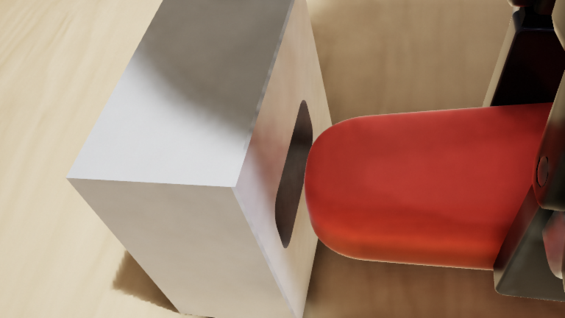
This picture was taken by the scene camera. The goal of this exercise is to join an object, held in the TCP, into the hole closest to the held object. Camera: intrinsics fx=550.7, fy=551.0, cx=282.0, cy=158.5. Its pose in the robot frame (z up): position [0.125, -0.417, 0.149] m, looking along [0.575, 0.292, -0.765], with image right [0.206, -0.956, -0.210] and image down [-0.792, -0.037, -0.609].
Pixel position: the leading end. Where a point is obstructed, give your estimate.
(308, 184)

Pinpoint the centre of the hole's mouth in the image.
(295, 170)

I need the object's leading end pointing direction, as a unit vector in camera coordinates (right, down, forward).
[-0.97, 0.02, 0.25]

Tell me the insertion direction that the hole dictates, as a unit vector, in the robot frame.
[0.00, 1.00, 0.00]

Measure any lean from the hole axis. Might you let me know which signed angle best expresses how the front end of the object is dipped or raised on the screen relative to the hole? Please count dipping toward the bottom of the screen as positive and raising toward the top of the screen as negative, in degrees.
+3°

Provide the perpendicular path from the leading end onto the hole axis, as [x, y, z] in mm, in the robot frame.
[2.4, 0.0, 2.3]

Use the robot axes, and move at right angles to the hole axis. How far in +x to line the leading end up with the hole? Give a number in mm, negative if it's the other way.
2.4

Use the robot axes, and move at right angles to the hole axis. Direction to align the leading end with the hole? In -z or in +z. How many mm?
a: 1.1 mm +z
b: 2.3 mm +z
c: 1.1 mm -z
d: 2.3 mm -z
b

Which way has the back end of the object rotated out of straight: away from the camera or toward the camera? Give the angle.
Away from the camera, 2°

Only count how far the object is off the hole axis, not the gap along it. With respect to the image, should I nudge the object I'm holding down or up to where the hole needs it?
up
